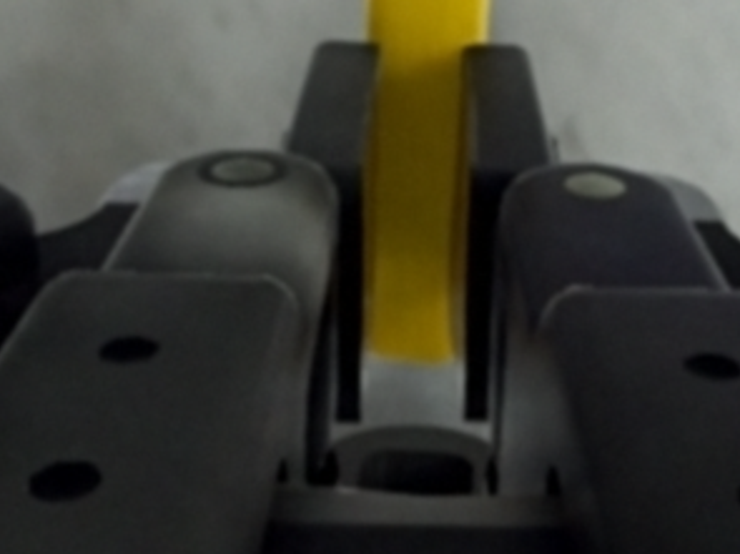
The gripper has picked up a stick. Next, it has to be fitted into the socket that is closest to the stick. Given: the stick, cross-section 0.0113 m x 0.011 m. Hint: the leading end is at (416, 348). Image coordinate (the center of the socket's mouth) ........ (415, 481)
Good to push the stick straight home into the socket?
No. Twist the stick 8.0 degrees counterclockwise, as seen from its rear end. Then guide it straight in.
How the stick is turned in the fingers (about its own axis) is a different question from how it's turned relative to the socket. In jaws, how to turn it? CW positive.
-12.8°
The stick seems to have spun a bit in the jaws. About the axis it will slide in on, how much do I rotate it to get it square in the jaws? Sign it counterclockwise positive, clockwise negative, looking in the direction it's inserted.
12.8°
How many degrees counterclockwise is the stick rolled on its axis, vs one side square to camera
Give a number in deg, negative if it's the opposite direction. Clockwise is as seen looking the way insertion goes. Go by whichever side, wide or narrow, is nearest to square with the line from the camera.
-12.1
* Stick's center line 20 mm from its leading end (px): (422, 174)
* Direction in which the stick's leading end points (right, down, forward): [-0.04, 0.94, 0.34]
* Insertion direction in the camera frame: [-0.04, 0.94, 0.35]
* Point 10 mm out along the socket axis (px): (417, 404)
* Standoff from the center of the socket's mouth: 0.0168 m
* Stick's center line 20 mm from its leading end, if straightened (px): (422, 175)
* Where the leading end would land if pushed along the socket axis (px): (411, 480)
